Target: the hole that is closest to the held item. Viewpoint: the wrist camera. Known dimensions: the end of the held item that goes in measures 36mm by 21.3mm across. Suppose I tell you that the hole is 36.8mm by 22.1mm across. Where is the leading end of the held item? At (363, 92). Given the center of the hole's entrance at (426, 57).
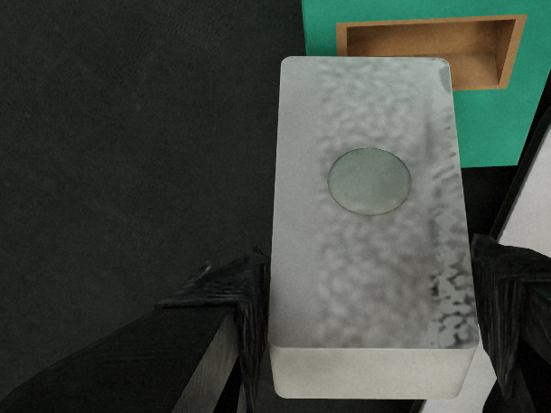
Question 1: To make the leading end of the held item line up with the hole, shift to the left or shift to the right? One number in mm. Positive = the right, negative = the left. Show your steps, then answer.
Leading end at (363, 92), hole at (426, 57)
Gap along the axis ≈ 8.6 mm
Pushed straight in, it lands at (361, 62)
Its miss has a component of 65.7 px to the left
Scale that way ≈ 4.36 px/mm
Offset = 65.7 / 4.36 = 15.1 mm
Answer: 15.1
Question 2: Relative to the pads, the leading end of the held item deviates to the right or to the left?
right
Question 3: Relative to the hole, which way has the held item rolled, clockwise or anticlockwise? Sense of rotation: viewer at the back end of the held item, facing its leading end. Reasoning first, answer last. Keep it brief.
Across its leading end, its midline runs from (285, 91) to (441, 93)
Matched to the hole, that would run from (285, 94) to (441, 91)
So it's rolled about 2° clockwise
Answer: clockwise
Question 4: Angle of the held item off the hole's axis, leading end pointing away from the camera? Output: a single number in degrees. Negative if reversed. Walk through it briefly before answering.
Leading end at (363, 92)
50 mm back along its center line: (367, 280)
If it were straight, that would be at (375, 295)
The difference has a component of 13.7 px nearer to the camera
At about 2.05 px/mm, that's 13.7 / 2.05 = 6.7 mm
Its back end leans asin(6.7 / 50) = 8° that way, so its leading end points further from the camera
Answer: 8
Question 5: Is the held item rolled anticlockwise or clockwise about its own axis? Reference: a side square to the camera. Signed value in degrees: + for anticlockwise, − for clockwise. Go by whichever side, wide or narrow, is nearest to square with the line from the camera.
-3
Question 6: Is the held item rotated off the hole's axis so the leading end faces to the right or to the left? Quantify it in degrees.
right, 1°
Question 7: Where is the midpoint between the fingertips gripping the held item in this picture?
(366, 257)
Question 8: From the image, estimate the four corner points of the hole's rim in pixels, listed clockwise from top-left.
(346, 26), (516, 19), (498, 85), (347, 92)
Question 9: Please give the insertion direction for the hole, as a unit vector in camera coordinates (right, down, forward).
[-0.04, -0.92, 0.39]
